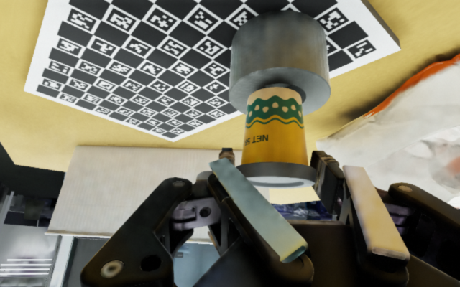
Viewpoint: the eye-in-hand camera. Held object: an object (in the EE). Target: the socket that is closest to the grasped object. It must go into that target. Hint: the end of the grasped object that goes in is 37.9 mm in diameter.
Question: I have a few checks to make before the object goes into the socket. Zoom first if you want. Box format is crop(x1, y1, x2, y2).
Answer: crop(170, 40, 390, 260)
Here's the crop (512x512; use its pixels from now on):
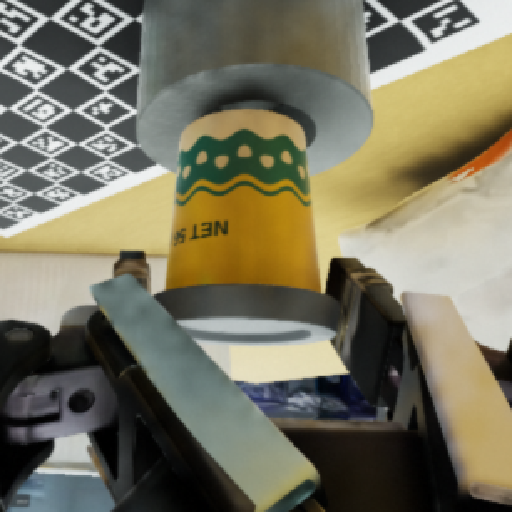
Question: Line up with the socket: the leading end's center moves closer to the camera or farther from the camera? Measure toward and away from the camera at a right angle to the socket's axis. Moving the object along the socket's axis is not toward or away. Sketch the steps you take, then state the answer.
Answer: Leading end at x=241, y=138, socket at x=250, y=137
Gap along the axis ≈ 6.0 mm
Pushed straight in, it lands at x=241, y=120
Its miss has a component of 16.6 px closer to the camera
Scale that way ≈ 1.75 px/mm
Offset = 16.6 / 1.75 = 9.5 mm
=> farther
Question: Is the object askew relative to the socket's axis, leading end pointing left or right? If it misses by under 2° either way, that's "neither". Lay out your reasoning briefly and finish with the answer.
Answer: Leading end at x=241, y=138
50 mm back along its center line: x=241, y=309
If it were straight, that would be at x=242, y=307
The difference has a component of 1.3 px left
At about 3.86 px/mm, that's 1.3 / 3.86 = 0.3 mm
Its tail end leans asin(0.3 / 50) = 0° that way
=> neither
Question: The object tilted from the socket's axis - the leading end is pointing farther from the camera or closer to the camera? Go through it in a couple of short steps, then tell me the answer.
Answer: If it were straight, the object would be seen about 60° from end-on
It's seen about 63° from end-on
Its tail end leans 63 - 60 = 3° farther from the camera, so its leading end points closer to the camera
=> closer
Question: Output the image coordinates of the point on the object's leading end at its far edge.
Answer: x=242, y=164
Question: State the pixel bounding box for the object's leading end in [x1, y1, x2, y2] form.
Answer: [180, 107, 304, 163]
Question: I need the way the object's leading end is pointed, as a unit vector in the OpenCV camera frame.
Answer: [0.05, -0.96, 0.29]
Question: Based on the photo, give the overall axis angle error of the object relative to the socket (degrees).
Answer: 4
